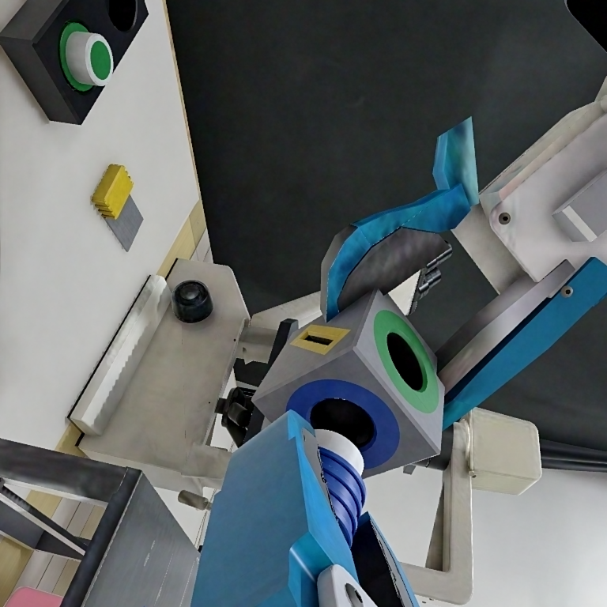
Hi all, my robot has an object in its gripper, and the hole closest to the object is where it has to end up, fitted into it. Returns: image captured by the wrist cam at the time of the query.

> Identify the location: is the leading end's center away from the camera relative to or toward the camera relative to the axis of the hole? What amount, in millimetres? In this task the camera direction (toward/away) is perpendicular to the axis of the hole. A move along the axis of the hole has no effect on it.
0 mm

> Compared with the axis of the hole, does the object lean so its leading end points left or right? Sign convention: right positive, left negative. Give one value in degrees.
4

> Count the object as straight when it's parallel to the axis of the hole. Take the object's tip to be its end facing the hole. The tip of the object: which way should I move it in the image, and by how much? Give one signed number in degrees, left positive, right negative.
4°
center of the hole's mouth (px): (340, 426)
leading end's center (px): (330, 454)
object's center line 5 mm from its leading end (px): (327, 462)
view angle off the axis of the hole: 45 degrees
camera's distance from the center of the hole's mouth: 23.4 cm
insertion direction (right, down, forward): [0.30, -0.46, 0.84]
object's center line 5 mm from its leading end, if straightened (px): (327, 462)
